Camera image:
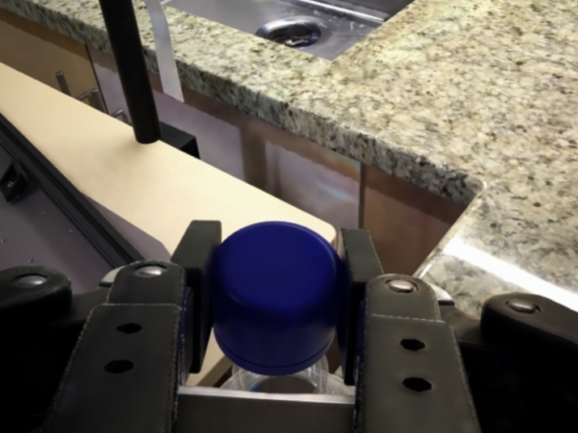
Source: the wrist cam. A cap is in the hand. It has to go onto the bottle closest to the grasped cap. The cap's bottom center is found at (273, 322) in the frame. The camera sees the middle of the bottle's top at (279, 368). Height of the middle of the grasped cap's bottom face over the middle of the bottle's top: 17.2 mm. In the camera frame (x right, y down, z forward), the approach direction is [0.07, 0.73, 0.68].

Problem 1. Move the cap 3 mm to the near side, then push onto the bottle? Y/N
No. Swing the cap's rear end 6° left, pivoting on its bottom. Then make that move, and guide it straight on.
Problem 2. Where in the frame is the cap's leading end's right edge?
(334, 317)
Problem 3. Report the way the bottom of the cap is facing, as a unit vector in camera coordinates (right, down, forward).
[-0.04, 0.72, 0.69]
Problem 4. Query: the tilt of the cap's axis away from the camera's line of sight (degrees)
35°
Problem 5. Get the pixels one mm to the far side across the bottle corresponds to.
3.4
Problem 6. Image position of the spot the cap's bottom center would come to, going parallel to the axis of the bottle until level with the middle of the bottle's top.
(278, 360)
